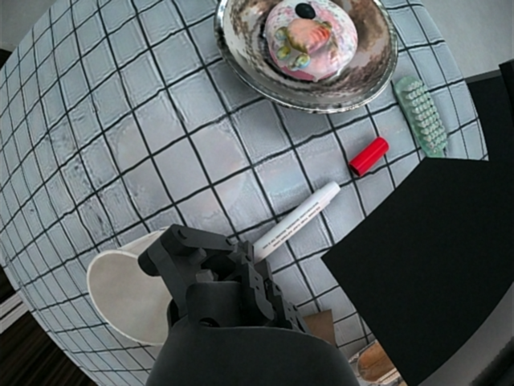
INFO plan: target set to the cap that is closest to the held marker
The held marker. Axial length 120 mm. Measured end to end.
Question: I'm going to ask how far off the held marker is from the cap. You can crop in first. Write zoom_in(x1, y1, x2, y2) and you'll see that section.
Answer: zoom_in(290, 130, 390, 230)
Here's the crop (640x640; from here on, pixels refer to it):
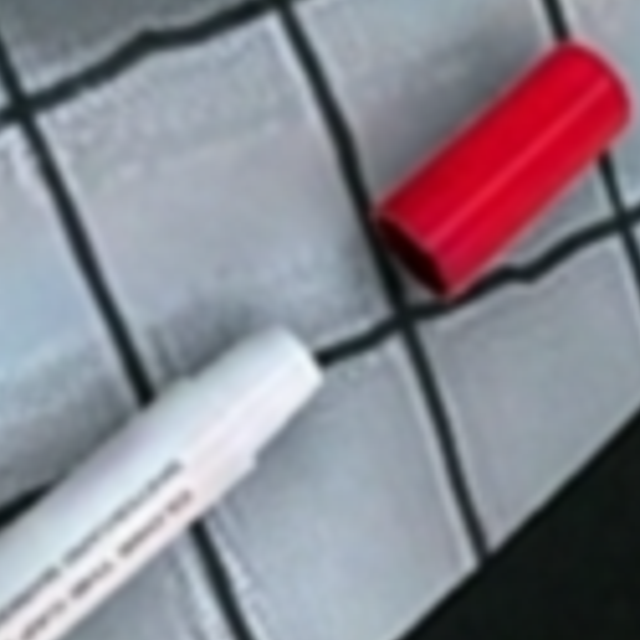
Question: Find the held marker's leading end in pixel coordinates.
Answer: (295, 350)
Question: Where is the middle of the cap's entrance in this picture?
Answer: (410, 255)
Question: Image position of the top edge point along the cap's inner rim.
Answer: (377, 216)
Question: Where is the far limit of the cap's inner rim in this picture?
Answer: (401, 263)
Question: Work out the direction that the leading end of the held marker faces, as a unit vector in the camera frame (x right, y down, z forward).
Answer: [0.76, -0.65, -0.04]
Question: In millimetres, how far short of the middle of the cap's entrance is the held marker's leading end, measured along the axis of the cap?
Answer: 20 mm
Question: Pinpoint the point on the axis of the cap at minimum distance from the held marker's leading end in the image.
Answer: (301, 353)
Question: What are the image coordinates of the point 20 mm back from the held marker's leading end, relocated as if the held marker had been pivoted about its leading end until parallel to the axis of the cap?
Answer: (182, 450)
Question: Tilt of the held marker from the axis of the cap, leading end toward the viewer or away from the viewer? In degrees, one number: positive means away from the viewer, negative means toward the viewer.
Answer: 5
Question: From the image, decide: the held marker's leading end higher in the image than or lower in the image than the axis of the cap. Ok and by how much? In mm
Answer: 1 mm higher
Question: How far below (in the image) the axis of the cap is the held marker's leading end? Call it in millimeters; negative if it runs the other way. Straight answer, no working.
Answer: -1
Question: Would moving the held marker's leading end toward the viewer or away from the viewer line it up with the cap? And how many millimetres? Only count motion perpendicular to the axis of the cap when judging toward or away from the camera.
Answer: Unclear from this view: somewhere between 6 mm toward and 5 mm away. I'd look again from closer, or from another side.
